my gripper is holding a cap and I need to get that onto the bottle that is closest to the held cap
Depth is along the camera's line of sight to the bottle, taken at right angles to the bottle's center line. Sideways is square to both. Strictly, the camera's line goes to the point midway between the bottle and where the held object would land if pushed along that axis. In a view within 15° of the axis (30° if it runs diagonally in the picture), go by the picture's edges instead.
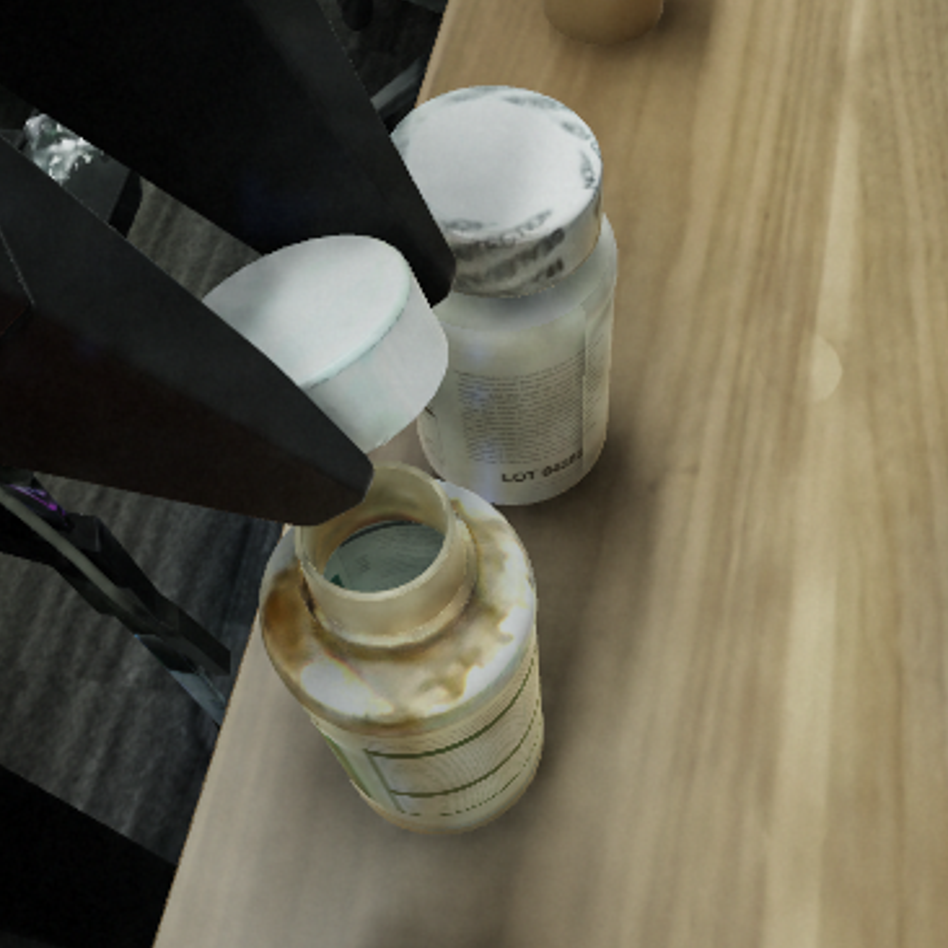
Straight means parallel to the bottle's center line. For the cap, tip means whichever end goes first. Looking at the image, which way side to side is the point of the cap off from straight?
Right

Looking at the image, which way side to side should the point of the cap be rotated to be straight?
Left

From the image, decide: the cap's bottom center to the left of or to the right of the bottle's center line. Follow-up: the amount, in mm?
0 mm

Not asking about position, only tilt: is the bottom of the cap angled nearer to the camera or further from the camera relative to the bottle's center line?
nearer

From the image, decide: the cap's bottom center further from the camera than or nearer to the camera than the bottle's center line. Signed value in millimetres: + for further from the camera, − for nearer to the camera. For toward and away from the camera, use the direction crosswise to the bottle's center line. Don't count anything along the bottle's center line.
0

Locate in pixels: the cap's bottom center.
(332, 389)

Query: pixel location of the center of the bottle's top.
(374, 527)

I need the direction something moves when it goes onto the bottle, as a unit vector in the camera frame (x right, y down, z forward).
[-0.02, 0.44, 0.90]

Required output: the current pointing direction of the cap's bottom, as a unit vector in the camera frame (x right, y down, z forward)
[0.25, 0.61, 0.75]

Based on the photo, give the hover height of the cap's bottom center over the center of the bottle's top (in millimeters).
30

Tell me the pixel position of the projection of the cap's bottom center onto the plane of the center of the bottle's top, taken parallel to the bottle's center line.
(377, 526)

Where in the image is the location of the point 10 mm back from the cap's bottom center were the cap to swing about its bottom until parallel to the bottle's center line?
(312, 329)

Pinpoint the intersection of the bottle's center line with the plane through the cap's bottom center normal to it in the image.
(329, 390)
